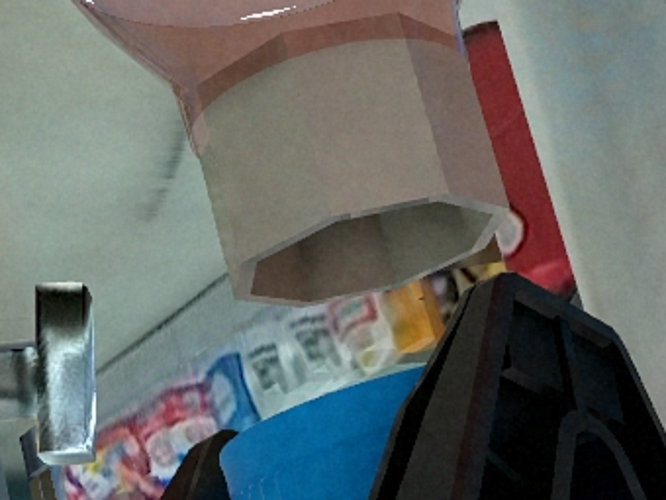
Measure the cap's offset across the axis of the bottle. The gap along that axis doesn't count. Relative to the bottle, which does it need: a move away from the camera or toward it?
away
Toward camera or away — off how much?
7.7 mm toward the camera.
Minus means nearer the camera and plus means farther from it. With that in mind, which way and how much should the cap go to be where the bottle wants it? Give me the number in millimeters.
+7.7 mm
